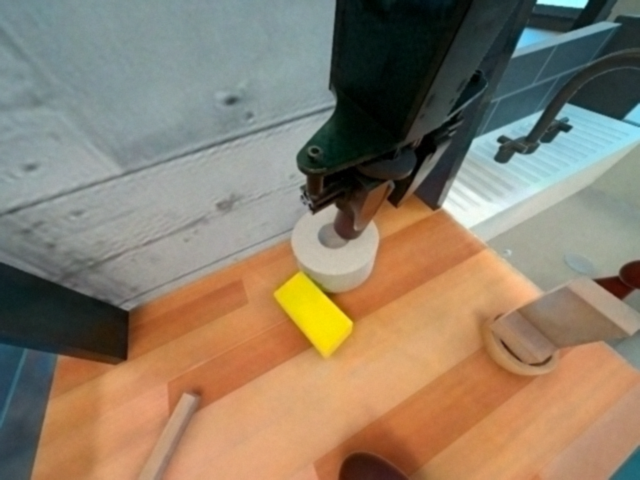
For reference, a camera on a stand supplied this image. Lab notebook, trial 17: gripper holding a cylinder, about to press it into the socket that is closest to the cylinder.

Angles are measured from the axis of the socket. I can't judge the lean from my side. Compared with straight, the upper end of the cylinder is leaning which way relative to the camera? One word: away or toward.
toward

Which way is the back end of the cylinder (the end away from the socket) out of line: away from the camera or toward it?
Toward it

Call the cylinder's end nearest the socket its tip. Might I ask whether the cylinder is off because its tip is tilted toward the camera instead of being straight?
No

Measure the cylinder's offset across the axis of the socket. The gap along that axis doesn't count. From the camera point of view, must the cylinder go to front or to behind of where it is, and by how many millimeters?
To front, 5.0 mm

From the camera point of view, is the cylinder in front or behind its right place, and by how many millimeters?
Behind, 5.0 mm

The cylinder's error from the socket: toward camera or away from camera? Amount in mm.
Away from camera, 5.0 mm.

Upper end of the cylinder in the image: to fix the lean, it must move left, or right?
left

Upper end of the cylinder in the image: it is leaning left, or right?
right

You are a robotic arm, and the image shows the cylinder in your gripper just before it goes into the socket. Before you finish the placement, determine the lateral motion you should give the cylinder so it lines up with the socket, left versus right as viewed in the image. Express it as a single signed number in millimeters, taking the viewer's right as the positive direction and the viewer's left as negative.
-12.5 mm
